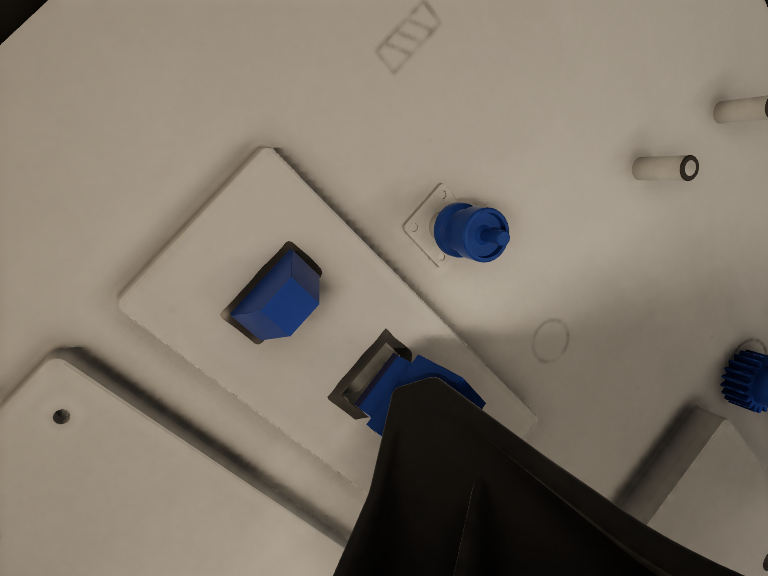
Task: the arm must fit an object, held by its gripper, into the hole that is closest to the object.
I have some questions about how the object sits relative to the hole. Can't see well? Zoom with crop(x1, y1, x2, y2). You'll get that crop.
crop(300, 290, 440, 430)
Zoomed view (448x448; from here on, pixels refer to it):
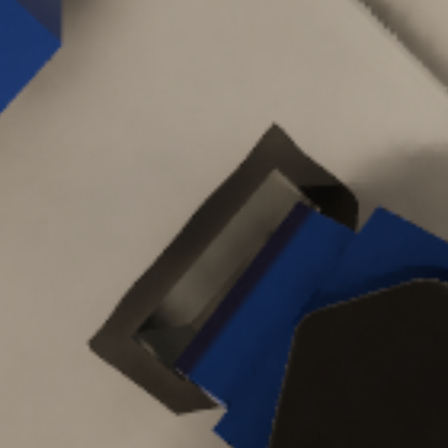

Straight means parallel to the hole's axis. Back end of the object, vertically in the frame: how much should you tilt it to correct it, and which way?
3.7°, up

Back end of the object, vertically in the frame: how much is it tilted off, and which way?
3.7°, down

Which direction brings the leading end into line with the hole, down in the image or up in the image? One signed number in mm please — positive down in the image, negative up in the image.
-0.2

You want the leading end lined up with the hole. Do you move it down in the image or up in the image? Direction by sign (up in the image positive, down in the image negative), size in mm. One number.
0.2
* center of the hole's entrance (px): (243, 285)
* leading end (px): (262, 306)
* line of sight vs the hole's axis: 29.5°
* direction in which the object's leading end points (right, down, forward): [-0.57, -0.22, 0.79]
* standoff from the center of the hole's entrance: 4.8 mm
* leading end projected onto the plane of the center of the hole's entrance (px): (240, 288)
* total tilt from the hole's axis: 12.2°
